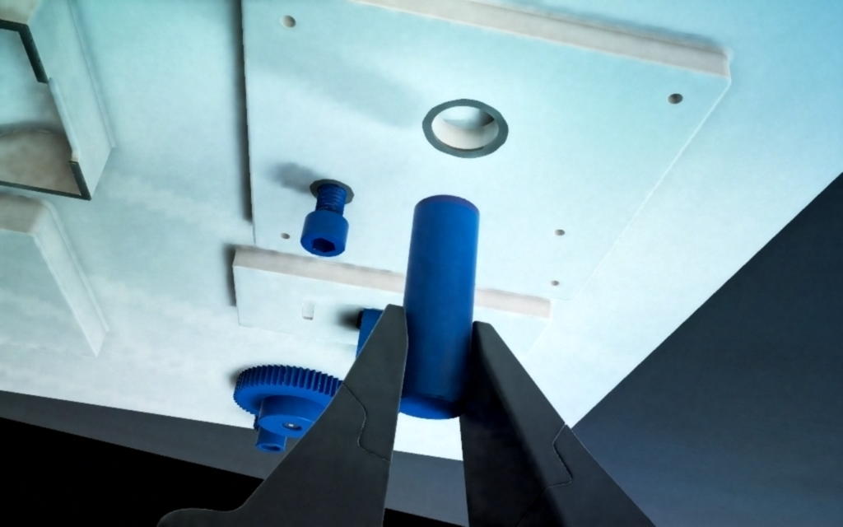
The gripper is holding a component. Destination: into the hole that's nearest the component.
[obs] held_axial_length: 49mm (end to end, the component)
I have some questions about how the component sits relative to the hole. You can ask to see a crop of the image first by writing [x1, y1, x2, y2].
[160, 50, 580, 470]
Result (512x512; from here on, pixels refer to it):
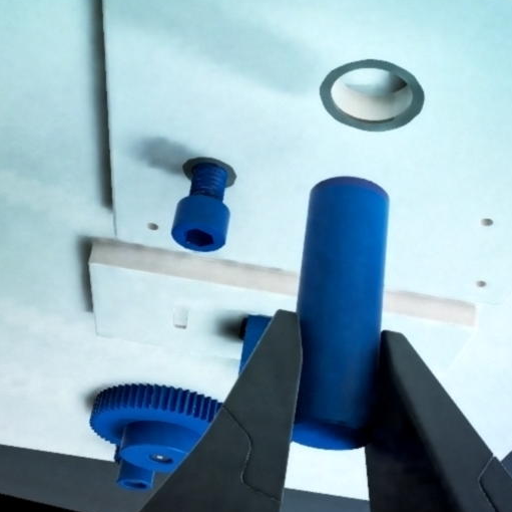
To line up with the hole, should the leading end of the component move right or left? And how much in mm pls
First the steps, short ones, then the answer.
Leading end at [349, 197], hole at [371, 97]
Gap along the axis ≈ 23.6 mm
Pushed straight in, it lands at [359, 106]
Its miss has a component of 11.3 px left
Scale that way ≈ 4.75 px/mm
Offset = 11.3 / 4.75 = 2.4 mm
Final answer: Right, 2.4 mm
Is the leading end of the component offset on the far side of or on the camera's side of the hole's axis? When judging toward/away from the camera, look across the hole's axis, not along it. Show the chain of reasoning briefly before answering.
Leading end at [349, 197], hole at [371, 97]
Gap along the axis ≈ 23.6 mm
Pushed straight in, it lands at [359, 106]
Its miss has a component of 10.6 px away from the camera
Scale that way ≈ 3.17 px/mm
Offset = 10.6 / 3.17 = 3.3 mm
Final answer: Far side
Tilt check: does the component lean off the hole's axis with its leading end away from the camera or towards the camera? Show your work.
Leading end at [349, 197]
30 mm back along its center line: [336, 334]
If it were straight, that would be at [335, 331]
The difference has a component of 3.2 px away from the camera
At about 2.47 px/mm, that's 3.2 / 2.47 = 1.3 mm
Its tail end leans asin(1.3 / 30) = 2° that way, so its leading end points towards the camera
Final answer: Towards
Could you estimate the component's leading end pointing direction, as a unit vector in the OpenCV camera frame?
[0.10, -0.87, 0.48]
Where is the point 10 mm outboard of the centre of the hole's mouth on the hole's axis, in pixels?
[368, 134]
